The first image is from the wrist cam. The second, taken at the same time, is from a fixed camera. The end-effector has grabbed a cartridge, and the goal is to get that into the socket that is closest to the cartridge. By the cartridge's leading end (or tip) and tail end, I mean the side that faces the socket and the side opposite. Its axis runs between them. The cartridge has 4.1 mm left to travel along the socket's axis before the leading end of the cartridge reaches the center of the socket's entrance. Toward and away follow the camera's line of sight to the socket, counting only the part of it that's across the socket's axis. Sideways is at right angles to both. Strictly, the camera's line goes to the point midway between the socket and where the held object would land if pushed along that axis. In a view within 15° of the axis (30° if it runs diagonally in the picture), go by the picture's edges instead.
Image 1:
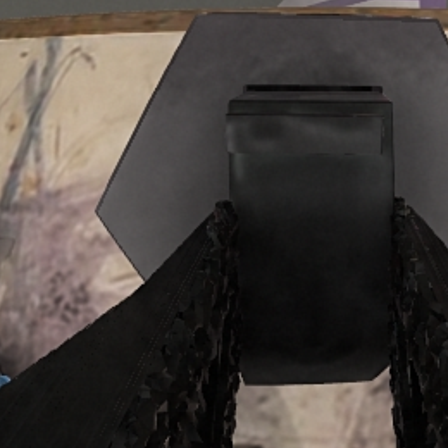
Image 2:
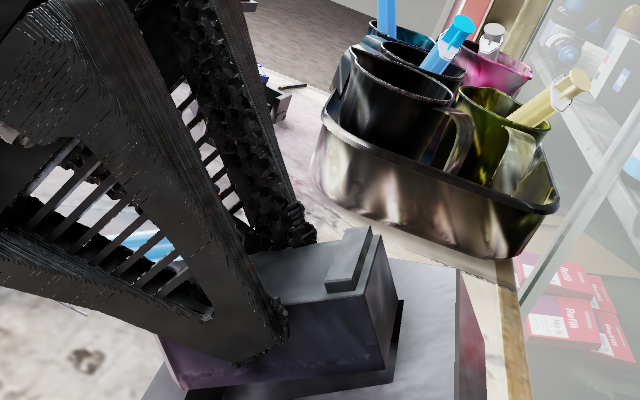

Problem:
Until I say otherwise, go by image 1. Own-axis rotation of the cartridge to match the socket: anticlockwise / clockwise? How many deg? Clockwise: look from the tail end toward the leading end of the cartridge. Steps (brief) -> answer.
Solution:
Across its leading end, its midline runs from (246, 223) to (388, 224)
Matched to the socket, that would run from (246, 222) to (387, 225)
So it's rolled about 1° anticlockwise
=> 1° clockwise

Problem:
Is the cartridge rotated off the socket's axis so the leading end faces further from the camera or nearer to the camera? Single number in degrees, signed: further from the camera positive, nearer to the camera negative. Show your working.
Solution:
If it were straight, the cartridge would be seen about 24° from end-on
It's seen about 19° from end-on
Its tail end leans 24 - 19 = 5° nearer to the camera, so its leading end points further from the camera
=> 5

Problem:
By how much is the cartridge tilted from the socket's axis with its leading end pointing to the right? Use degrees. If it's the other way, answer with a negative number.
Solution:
4

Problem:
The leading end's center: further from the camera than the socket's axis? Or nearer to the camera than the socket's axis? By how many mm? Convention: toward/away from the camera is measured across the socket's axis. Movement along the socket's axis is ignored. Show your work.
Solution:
Image 1: leading end at (317, 224), socket at (315, 217)
Image 2: leading end at (283, 344), socket at (289, 356)
Let g be the gap along the axis, d the offset away from image 1's camera, and s the offset to the right in image 1
s ≈ 0.0 mm
In image 1 it looks 1.7 mm out along the axis: 0.39 g + 0.92 d = 1.7
In image 2 it looks 3.3 mm out along the axis: 0.81 g + 0.23 d - 0.53 s = 3.3
Solving: g = 4.0 mm, d = 0.1 mm
=> 0.1 mm further

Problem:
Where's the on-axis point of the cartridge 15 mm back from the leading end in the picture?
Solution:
(315, 250)

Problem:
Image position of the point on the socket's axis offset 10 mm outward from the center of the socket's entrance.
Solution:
(318, 236)

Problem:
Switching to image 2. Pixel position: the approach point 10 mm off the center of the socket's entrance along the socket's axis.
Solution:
(274, 326)

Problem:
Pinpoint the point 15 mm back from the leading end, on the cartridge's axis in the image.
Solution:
(265, 294)

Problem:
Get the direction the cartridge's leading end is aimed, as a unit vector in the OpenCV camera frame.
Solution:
[0.27, 0.90, 0.34]

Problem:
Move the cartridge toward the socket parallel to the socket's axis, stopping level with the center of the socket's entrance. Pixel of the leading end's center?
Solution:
(289, 356)

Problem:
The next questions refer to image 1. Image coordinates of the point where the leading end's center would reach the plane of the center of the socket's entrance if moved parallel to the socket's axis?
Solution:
(315, 217)
